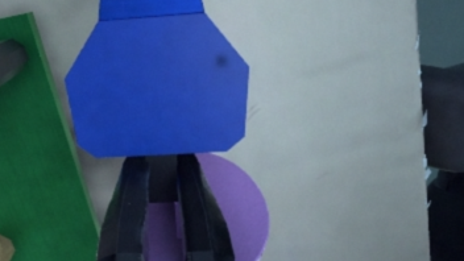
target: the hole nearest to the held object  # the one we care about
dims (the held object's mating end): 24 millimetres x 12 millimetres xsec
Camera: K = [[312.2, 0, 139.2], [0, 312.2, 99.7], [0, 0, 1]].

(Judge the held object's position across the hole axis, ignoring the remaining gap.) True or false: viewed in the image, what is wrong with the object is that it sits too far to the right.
False

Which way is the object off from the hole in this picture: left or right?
left

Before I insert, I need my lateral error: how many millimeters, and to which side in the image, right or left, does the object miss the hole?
12.7 mm, left

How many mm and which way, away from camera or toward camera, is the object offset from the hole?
6.8 mm away from the camera.

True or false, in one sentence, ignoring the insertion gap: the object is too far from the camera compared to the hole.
True, it is too far from the camera.

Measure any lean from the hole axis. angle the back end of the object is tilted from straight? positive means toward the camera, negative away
-15.9°

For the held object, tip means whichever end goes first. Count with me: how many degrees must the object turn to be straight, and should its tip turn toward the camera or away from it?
15.9 degrees, away from the camera.
